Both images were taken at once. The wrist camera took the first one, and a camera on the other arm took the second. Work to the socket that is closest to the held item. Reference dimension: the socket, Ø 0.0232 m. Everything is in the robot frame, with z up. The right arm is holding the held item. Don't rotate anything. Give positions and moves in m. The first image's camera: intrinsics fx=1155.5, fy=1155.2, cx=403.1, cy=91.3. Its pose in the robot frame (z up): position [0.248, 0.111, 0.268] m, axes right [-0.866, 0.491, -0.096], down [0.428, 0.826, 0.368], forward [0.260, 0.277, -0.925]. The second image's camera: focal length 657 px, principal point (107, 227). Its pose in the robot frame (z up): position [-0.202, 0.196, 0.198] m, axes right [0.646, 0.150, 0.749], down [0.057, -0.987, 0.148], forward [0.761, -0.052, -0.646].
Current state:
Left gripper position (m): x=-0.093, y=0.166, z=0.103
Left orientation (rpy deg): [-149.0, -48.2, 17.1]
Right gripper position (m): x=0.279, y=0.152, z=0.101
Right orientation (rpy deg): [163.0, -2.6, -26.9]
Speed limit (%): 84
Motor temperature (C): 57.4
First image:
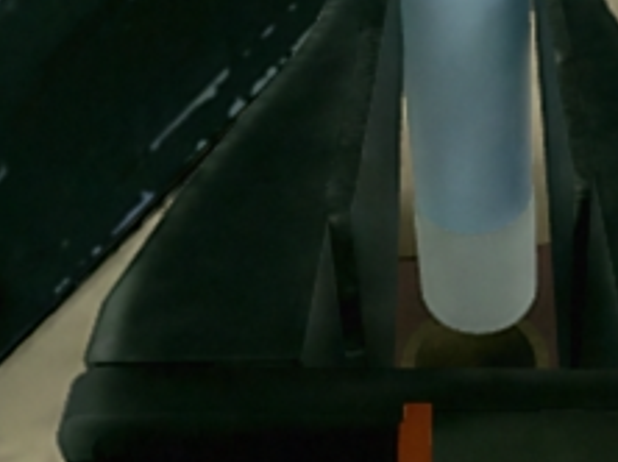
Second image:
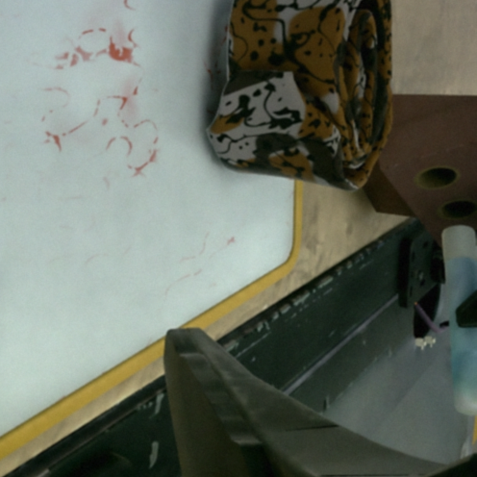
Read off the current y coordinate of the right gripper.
0.152 m
